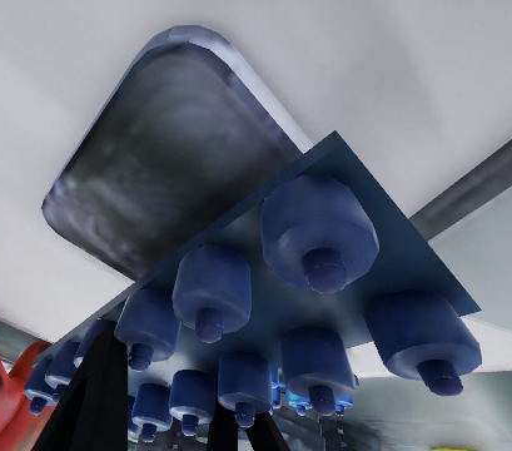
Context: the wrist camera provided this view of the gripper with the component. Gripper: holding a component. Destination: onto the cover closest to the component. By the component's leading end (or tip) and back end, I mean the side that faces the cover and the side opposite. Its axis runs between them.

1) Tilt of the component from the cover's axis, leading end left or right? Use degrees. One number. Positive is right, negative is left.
-1
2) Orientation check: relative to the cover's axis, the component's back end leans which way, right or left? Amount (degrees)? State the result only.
1° right
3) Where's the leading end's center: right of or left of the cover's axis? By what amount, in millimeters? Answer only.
5.3 mm right
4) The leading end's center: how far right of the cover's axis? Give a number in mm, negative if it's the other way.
+5.3
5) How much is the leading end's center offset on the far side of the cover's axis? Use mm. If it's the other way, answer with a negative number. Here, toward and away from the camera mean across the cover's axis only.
+18.1
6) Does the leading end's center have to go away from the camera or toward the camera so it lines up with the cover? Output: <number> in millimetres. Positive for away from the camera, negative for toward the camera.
-18.1
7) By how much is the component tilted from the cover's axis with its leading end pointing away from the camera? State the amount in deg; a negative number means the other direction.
+7
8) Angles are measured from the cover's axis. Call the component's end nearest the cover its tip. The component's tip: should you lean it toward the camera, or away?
toward
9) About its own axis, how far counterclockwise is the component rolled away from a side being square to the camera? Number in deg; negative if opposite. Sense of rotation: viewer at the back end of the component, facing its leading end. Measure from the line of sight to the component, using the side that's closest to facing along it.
-35
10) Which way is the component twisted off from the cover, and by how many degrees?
Counterclockwise, 2°
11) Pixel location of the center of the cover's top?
(188, 236)
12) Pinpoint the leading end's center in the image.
(180, 334)
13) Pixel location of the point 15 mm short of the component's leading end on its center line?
(173, 372)
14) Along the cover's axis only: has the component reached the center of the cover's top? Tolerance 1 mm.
no
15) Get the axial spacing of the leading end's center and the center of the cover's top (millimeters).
36.8
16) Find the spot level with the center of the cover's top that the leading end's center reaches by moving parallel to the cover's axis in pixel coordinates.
(194, 262)
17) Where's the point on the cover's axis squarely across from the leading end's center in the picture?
(171, 311)
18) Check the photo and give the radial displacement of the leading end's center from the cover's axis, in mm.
18.8
